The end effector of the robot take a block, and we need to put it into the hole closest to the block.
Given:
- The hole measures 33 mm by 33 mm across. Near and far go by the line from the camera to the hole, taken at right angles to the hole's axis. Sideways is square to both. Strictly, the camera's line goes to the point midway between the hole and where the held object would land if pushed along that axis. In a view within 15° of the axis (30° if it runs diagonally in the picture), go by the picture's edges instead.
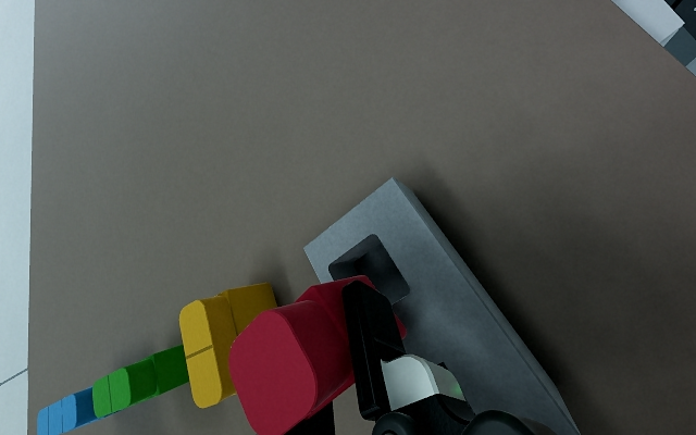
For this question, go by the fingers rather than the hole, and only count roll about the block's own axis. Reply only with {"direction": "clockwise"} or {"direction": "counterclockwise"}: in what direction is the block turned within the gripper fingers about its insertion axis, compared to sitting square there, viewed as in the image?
{"direction": "counterclockwise"}
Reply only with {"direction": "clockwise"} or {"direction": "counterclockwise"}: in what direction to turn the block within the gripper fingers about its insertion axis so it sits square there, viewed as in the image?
{"direction": "clockwise"}
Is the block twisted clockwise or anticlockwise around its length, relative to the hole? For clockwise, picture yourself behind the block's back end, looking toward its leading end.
Anticlockwise
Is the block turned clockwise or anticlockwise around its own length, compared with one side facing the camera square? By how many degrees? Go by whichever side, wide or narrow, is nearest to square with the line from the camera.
10° anticlockwise
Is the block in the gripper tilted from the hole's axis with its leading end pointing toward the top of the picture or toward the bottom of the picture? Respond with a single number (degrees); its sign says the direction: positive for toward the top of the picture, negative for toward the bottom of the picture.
-1
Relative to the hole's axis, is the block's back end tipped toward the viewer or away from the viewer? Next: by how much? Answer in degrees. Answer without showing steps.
0°
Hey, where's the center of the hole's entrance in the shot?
(365, 278)
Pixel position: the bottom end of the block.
(361, 322)
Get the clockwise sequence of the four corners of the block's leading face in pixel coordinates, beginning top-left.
(320, 312), (364, 272), (410, 333), (358, 374)
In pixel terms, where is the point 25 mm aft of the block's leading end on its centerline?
(330, 338)
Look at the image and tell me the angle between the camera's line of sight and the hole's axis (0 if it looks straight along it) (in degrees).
25
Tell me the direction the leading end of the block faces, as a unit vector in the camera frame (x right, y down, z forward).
[0.47, 0.12, 0.87]
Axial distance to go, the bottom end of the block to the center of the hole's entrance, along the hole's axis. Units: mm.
10.7 mm
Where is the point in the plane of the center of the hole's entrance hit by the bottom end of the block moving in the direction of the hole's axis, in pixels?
(370, 316)
